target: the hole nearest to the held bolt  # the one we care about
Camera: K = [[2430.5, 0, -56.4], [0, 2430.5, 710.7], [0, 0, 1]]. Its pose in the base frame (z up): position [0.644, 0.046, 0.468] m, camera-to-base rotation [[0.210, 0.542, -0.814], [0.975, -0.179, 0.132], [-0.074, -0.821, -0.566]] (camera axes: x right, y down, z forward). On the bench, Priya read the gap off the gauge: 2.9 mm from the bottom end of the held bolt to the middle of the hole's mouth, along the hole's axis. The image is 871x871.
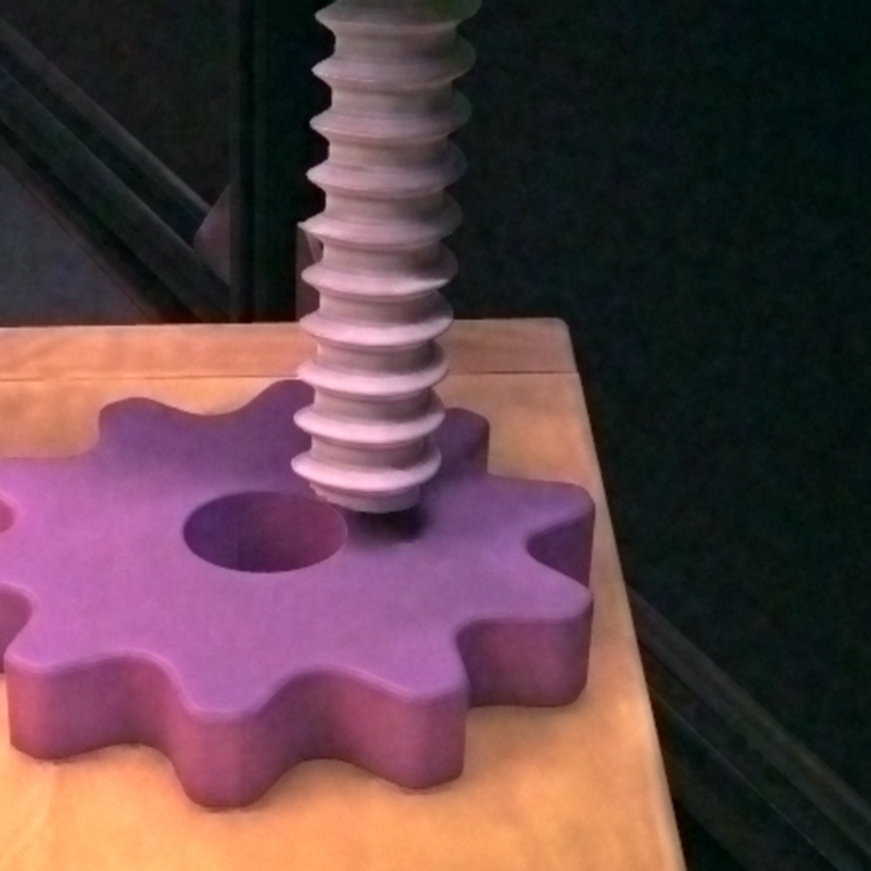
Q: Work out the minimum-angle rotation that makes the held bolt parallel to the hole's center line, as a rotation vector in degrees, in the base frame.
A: [4, 5, 0]

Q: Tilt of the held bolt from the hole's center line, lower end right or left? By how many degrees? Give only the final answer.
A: 2.4 deg left

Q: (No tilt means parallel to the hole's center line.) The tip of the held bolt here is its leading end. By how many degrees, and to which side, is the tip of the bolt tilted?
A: 2.4° to the left

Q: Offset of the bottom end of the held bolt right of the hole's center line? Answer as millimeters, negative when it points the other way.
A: 7.5

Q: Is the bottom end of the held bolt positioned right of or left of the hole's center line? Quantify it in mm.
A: 7.5 mm right

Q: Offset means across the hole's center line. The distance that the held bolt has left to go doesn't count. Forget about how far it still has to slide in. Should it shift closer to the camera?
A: Yes

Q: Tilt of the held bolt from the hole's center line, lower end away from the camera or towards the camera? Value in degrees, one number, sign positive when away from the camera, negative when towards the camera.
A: -6.2

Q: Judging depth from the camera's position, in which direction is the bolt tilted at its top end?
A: Away from the camera's position

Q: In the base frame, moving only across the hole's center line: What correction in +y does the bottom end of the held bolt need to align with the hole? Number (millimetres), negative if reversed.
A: -7.6

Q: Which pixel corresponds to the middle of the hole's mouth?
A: [265, 529]

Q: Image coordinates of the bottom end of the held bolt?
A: [358, 488]

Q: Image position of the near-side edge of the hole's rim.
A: [263, 572]

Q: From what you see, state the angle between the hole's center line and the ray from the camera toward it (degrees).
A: 59.4

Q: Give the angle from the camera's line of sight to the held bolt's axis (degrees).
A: 66.6

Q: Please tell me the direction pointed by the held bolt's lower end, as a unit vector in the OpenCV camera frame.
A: [0.02, 0.88, 0.48]

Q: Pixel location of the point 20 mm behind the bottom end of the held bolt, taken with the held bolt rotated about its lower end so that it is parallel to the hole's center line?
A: [363, 261]

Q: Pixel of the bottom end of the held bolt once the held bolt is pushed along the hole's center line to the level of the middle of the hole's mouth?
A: [357, 519]
